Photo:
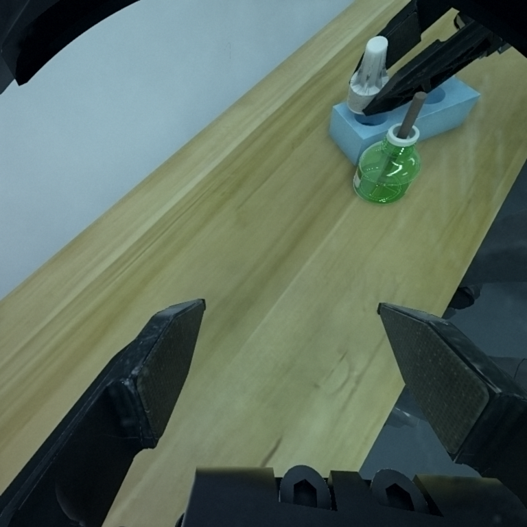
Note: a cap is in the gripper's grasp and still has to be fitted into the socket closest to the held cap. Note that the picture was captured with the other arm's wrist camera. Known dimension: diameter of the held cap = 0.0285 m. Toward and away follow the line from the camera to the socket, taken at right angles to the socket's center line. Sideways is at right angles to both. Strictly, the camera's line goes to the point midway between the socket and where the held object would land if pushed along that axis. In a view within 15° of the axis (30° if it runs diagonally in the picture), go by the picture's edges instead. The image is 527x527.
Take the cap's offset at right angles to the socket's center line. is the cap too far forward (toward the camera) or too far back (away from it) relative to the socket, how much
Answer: too far forward, 3.2 mm

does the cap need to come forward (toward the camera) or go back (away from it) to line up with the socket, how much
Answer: back, 3.2 mm

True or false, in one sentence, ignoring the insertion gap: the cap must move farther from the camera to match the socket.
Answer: True, it must move farther from the camera.

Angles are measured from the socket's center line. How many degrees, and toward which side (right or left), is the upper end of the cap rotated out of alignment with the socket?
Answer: 2° to the left

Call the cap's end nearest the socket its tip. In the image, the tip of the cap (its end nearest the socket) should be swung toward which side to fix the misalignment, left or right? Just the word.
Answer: left

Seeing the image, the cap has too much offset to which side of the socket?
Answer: The left

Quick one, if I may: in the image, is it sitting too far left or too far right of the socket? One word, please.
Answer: left

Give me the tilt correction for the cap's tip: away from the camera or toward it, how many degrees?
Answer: Toward the camera, 14°
